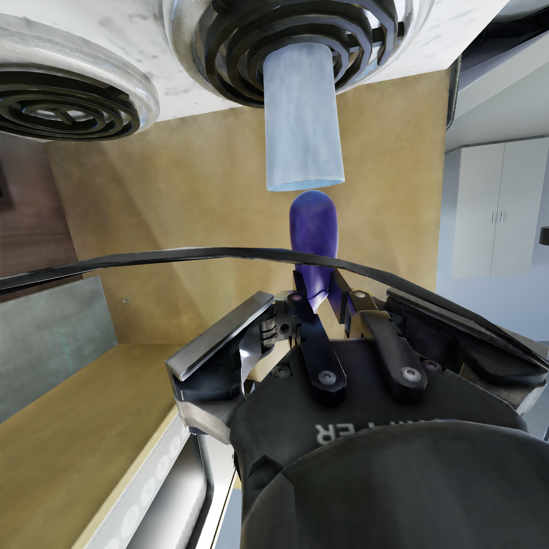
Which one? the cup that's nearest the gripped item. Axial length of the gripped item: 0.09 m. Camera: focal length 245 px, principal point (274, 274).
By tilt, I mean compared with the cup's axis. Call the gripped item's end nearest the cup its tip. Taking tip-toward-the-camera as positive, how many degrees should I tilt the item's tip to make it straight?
-4 degrees

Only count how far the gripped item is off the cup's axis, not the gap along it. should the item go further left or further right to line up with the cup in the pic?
further left

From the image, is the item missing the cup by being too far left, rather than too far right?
No
